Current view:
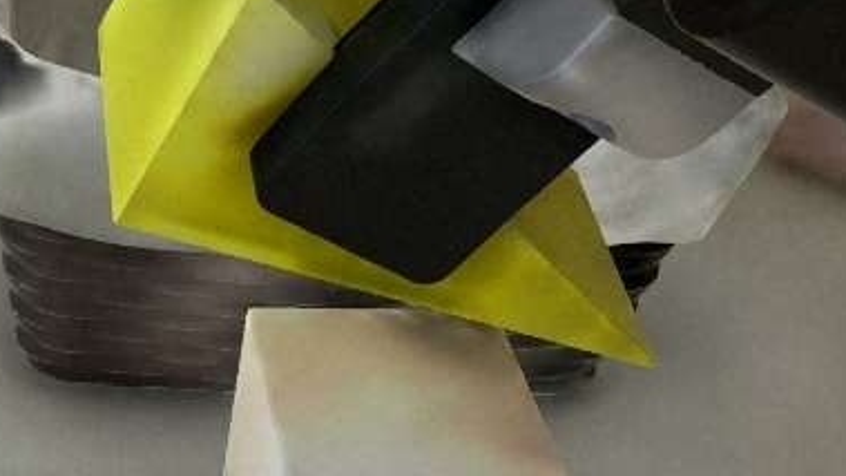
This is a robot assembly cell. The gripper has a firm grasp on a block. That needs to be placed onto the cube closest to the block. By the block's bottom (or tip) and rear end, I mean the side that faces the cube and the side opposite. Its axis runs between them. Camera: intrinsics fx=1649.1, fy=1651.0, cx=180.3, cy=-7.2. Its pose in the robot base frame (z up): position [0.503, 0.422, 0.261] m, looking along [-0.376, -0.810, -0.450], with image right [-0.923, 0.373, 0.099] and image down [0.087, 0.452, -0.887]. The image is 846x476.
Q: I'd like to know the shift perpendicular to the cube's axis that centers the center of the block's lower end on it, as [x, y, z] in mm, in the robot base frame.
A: [-0.6, 11.2, 0.0]

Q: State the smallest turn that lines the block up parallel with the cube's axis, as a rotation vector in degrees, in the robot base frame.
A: [13, 15, 0]

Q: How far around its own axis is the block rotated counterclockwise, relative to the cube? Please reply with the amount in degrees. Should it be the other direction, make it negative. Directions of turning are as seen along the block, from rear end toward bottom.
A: 1

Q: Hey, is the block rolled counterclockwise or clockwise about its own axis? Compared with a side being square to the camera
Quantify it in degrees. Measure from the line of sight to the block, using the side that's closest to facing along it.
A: counterclockwise, 33°

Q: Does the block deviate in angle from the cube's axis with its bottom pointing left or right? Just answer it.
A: left

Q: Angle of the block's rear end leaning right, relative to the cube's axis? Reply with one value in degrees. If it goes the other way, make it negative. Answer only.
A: 20

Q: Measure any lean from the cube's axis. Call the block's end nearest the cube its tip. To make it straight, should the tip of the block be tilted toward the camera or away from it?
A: The tip should be tilted 2° toward the camera.

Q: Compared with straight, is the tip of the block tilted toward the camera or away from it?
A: The tip is tilted 2° away from the camera.

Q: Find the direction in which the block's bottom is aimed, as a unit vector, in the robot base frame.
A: [0.26, -0.23, -0.94]

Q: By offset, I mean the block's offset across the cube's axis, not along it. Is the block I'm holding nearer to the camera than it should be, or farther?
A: It's farther than it should be.

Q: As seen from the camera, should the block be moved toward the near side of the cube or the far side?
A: near
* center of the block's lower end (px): [371, 196]
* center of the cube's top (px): [402, 392]
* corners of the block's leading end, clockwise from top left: [97, 28], [572, 175], [652, 369], [113, 224]
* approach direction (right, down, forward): [-0.10, 0.89, 0.45]
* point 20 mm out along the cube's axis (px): [435, 232]
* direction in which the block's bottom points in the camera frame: [-0.42, 0.75, 0.51]
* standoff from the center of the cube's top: 16.8 mm
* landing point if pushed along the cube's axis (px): [347, 326]
